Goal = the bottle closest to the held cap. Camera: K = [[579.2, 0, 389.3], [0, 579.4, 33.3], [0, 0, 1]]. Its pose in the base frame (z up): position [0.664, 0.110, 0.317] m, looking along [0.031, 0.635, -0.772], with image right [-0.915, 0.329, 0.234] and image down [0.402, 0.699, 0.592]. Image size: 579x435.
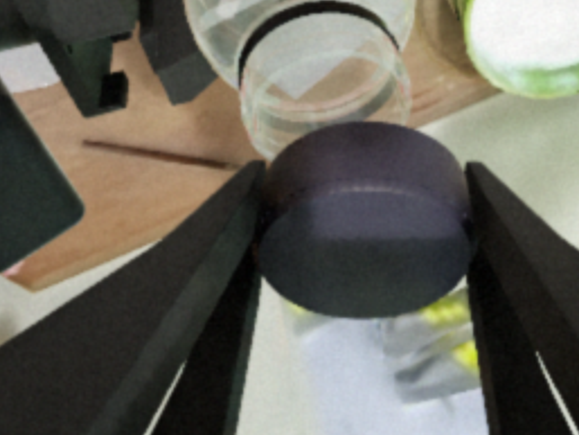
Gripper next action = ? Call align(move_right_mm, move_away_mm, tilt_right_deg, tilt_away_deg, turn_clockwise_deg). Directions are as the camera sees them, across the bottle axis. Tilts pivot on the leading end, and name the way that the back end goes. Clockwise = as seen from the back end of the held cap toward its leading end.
align(-3.0, -0.1, 11, 4, 0)
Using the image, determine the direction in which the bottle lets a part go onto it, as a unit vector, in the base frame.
[0.00, 0.00, -1.00]
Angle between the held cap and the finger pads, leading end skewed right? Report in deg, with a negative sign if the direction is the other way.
0
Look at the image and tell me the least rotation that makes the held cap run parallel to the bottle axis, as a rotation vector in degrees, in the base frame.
[-7, -10, 0]
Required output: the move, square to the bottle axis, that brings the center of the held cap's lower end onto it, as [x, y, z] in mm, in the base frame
[2.9, -0.8, 0.0]
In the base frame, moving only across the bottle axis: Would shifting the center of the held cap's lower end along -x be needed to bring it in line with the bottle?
No
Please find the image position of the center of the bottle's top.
(331, 116)
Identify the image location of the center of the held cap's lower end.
(365, 196)
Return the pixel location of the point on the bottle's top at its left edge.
(247, 137)
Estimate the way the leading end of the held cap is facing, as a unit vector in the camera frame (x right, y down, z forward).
[-0.03, -0.57, 0.82]
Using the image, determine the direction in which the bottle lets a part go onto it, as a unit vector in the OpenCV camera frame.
[-0.23, -0.59, 0.77]
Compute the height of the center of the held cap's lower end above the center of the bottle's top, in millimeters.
22.6 mm
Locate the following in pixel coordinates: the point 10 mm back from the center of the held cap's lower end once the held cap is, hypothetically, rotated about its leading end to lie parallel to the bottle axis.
(376, 241)
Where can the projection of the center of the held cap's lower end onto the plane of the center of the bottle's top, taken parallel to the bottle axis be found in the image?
(344, 113)
